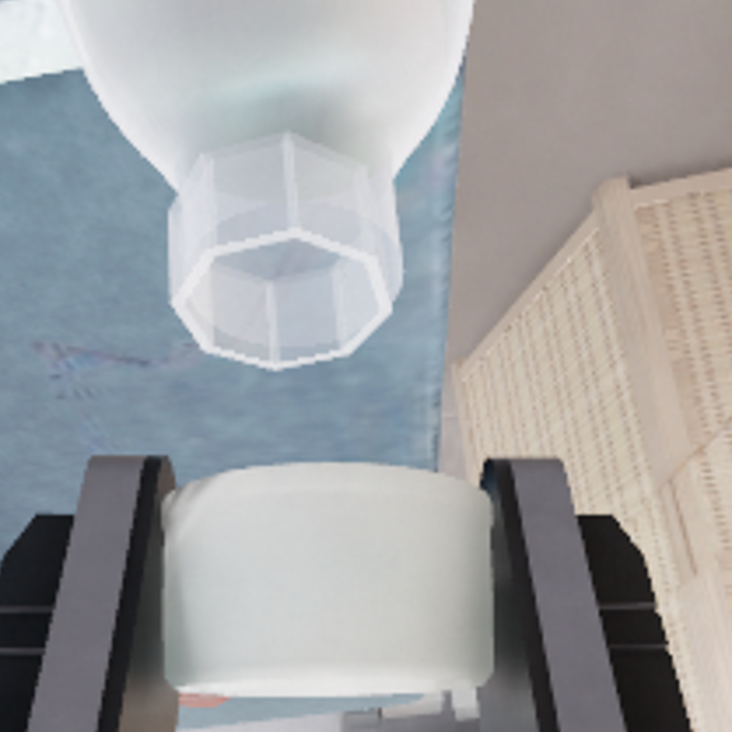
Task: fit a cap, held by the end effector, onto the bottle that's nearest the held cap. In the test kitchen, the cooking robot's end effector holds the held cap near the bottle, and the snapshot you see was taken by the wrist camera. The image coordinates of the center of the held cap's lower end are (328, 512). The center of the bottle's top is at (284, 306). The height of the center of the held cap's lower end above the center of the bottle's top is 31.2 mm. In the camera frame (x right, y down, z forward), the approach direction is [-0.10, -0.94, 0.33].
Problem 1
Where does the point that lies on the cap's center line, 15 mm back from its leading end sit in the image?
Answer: (329, 667)
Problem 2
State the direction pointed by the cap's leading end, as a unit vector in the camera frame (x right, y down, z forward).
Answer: [-0.02, -0.98, 0.18]
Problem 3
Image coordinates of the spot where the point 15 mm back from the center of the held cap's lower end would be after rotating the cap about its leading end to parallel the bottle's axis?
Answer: (342, 662)
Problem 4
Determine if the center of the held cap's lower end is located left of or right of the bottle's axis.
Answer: Right
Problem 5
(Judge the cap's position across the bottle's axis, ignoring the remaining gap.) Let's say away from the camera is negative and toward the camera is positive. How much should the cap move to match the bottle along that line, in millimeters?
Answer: -9.1 mm
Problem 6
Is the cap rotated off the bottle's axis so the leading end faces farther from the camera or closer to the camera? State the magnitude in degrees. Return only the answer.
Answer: Closer, 9°
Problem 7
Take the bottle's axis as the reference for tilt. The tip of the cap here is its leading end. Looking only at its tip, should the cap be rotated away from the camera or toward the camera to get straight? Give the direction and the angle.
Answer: Away from the camera, 9°
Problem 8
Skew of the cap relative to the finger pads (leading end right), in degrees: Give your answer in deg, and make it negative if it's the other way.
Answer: 0
